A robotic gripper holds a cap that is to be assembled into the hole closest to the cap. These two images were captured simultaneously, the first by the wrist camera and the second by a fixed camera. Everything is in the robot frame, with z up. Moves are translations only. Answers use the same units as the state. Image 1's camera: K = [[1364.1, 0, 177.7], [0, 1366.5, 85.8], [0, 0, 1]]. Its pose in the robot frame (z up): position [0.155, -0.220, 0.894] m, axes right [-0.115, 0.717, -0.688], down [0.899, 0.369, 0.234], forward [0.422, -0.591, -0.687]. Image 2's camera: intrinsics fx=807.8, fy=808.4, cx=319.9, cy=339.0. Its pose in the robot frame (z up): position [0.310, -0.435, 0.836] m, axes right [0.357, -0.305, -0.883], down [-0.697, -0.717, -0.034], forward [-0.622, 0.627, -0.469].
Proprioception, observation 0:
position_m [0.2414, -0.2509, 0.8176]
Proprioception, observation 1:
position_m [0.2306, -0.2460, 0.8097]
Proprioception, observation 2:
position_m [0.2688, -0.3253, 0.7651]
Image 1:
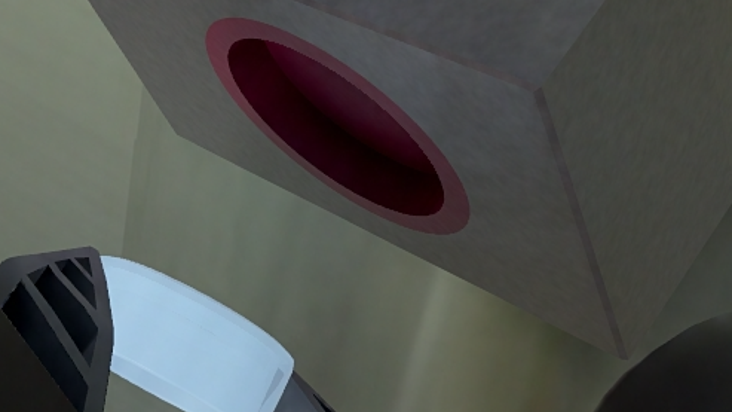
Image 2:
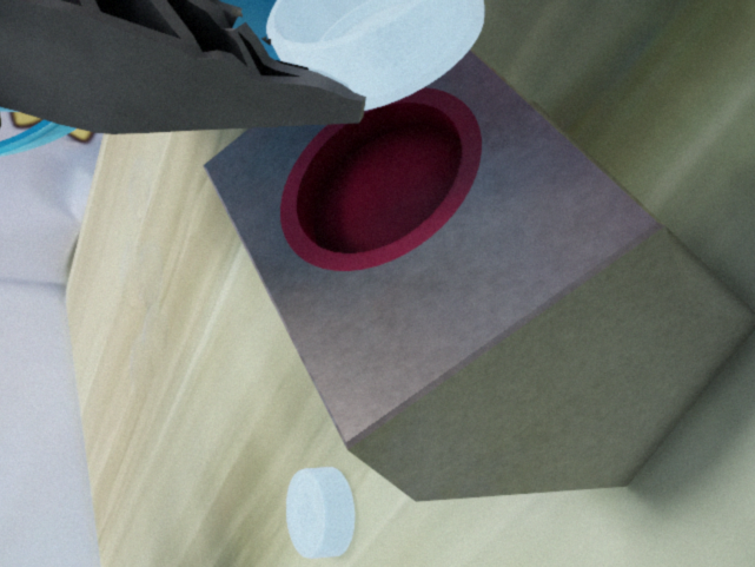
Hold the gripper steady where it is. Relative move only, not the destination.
[0.0000, 0.0000, 0.0000]
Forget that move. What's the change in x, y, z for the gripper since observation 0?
[0.0274, -0.0744, -0.0525]
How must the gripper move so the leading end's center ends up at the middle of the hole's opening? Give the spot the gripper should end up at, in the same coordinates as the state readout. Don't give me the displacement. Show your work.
Now at [0.2688, -0.3253, 0.7651]
Move by [-0.0282, 0.0082, -0.0137]
x: 0.2688 - 0.0282 = 0.2406
y: -0.3253 + 0.0082 = -0.3171
z: 0.7651 - 0.0137 = 0.7514
Final answer: [0.2406, -0.3171, 0.7514]
